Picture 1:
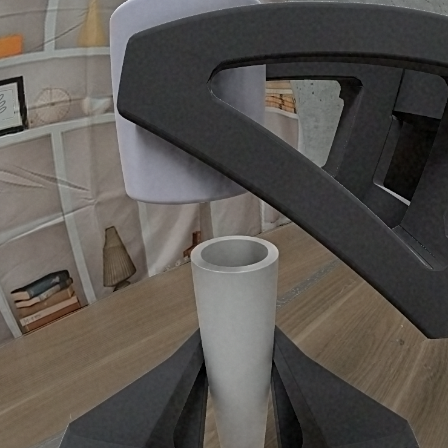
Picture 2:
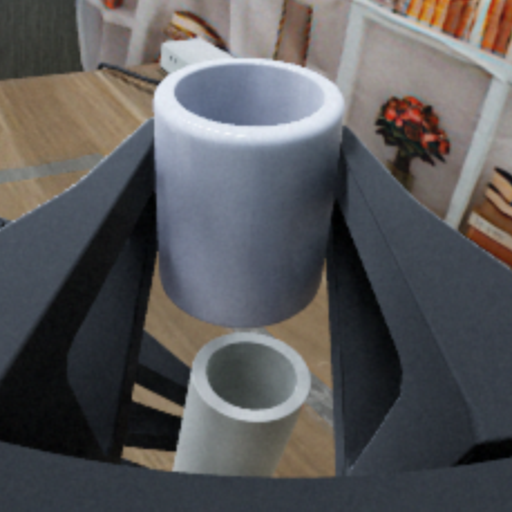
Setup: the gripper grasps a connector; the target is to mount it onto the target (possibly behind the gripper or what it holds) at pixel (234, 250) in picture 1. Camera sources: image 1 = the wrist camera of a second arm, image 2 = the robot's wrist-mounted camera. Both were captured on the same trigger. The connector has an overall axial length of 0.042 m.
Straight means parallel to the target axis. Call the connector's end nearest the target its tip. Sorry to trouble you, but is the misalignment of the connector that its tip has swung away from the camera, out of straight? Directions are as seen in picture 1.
Yes
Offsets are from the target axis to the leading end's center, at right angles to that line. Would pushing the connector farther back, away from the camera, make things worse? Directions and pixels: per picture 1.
No
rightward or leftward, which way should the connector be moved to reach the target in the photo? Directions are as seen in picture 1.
rightward
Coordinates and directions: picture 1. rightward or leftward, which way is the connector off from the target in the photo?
leftward
